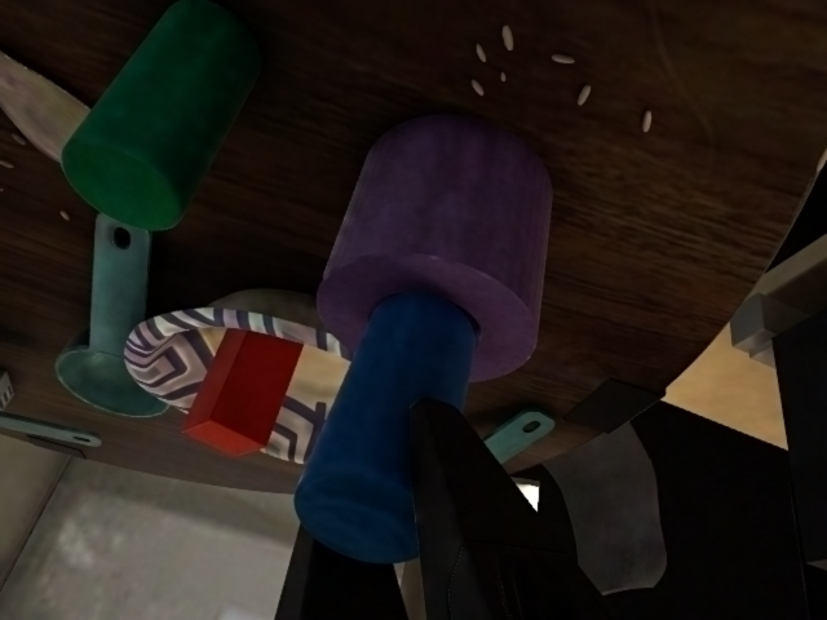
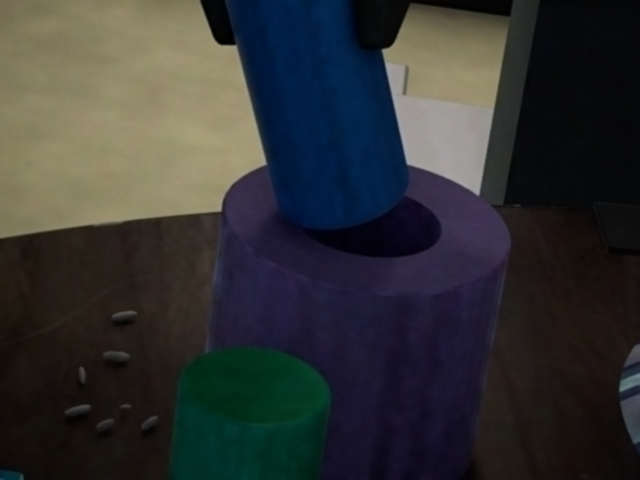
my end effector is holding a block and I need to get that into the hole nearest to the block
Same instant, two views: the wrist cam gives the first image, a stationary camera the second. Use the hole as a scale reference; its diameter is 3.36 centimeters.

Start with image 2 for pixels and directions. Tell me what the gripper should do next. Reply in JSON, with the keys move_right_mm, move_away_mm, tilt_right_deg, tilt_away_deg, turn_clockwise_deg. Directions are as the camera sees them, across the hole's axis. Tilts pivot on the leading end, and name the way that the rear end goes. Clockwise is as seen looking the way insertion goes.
{"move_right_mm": 5.9, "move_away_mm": 1.6, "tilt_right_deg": 18, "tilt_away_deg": 7, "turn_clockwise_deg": 0}
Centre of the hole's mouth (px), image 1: (423, 328)
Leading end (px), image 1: (421, 336)
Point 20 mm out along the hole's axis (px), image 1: (409, 388)
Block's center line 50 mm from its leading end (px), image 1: (378, 480)
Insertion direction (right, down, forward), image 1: [0.20, -0.80, 0.56]
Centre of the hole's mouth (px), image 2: (367, 220)
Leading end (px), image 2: (343, 192)
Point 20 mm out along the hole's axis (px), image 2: (379, 139)
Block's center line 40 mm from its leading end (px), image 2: (305, 36)
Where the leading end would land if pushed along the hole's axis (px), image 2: (340, 219)
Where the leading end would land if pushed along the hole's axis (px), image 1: (426, 316)
